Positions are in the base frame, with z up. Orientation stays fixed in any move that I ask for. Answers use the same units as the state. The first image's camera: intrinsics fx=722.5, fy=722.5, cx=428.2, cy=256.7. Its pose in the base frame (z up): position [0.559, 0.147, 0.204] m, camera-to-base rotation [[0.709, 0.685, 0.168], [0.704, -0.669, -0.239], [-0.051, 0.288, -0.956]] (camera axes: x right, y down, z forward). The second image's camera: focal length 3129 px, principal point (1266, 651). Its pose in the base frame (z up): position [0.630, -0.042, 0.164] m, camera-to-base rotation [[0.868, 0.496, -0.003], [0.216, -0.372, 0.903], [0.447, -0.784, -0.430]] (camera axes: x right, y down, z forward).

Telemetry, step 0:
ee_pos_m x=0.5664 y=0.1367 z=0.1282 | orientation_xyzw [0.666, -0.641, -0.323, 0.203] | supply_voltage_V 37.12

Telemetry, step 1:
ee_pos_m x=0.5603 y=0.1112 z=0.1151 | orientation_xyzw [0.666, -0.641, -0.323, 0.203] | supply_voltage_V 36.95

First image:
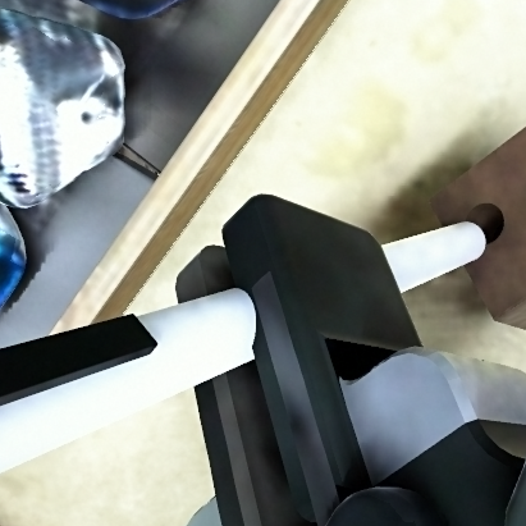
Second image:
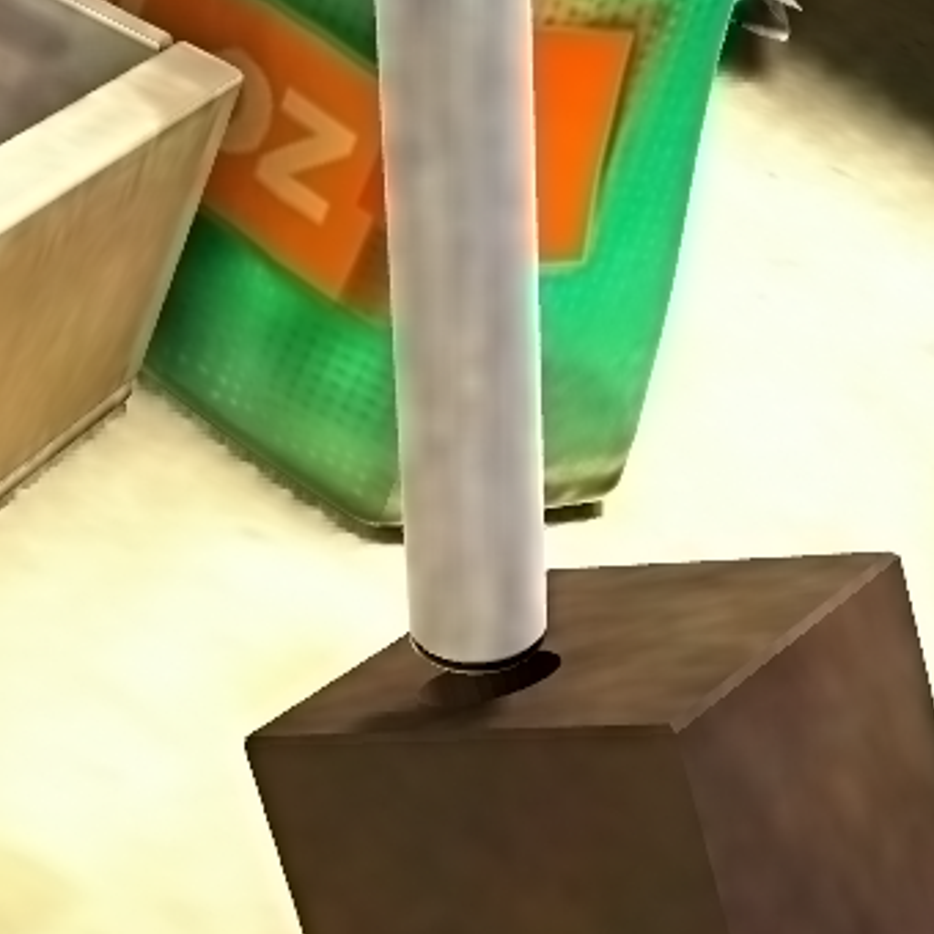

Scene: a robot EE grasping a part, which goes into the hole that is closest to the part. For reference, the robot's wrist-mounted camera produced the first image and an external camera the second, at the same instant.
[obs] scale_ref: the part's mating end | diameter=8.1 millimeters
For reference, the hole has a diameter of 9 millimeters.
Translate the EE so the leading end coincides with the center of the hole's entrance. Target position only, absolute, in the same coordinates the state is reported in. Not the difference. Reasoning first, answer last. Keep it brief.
Now at x=0.5603 y=0.1112 z=0.1151
Move by x=0.0005 y=0.0040 z=-0.0044
x: 0.5603 + 0.0005 = 0.5608
y: 0.1112 + 0.0040 = 0.1152
z: 0.1151 - 0.0044 = 0.1107
So: x=0.5608 y=0.1152 z=0.1107
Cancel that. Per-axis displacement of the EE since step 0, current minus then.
x=-0.0061 y=-0.0255 z=-0.0131
